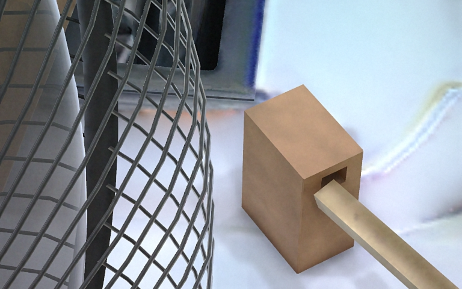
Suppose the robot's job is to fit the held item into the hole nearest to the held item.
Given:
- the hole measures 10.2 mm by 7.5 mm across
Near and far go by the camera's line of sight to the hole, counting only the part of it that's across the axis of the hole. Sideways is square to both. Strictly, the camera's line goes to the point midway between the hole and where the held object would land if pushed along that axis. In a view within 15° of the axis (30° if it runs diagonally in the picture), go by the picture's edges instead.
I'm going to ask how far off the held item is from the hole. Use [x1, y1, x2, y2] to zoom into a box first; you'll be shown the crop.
[280, 160, 400, 280]
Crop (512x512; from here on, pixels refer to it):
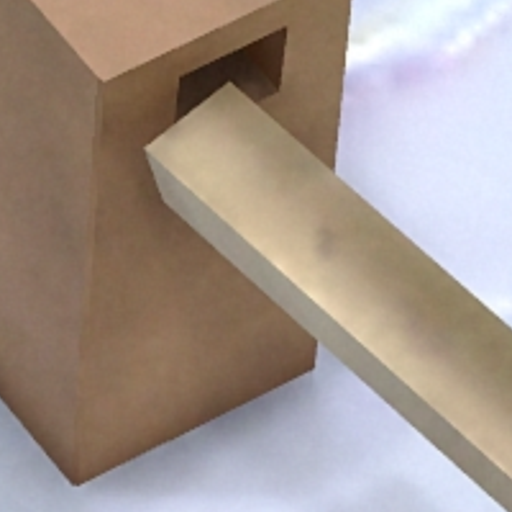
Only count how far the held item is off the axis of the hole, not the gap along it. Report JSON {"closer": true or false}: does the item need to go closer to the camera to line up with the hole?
{"closer": false}
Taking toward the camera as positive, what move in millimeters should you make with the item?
-2.5 mm
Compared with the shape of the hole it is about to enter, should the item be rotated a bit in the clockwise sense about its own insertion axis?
Yes
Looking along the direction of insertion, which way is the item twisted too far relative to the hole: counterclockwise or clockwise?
counterclockwise
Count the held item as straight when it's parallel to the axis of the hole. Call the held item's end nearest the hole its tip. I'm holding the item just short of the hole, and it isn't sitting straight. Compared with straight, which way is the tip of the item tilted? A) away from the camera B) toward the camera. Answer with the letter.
A
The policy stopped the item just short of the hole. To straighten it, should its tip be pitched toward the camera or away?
Its tip should be pitched toward the camera.
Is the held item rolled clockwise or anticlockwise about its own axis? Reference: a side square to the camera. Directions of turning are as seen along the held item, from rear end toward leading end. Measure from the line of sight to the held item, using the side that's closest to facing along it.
Clockwise
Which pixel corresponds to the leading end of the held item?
(195, 140)
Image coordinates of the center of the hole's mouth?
(229, 84)
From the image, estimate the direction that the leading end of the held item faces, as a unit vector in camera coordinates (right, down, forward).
[-0.53, -0.48, 0.70]
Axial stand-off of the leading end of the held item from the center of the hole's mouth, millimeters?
3.2 mm
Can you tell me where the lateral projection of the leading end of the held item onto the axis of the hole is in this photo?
(253, 111)
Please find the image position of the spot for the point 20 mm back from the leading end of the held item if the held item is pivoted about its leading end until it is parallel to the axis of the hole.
(346, 314)
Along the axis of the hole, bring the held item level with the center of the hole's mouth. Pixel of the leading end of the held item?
(171, 112)
